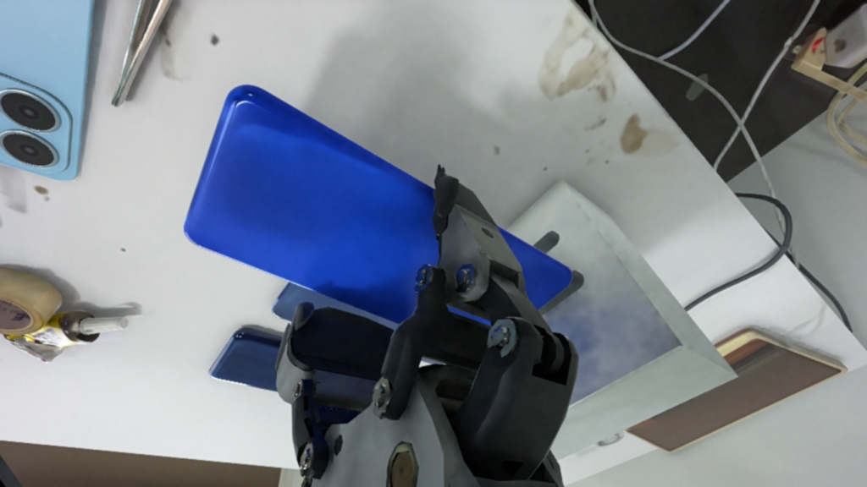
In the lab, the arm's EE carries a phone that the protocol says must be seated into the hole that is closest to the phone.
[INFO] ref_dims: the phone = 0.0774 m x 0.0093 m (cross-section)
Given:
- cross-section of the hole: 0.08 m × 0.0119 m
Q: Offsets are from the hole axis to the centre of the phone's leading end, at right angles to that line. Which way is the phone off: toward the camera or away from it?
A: Toward the camera, 4 mm.

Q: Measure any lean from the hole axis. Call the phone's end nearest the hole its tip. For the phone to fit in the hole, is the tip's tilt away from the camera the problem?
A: No

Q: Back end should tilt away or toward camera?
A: toward

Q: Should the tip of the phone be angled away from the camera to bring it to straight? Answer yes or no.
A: yes
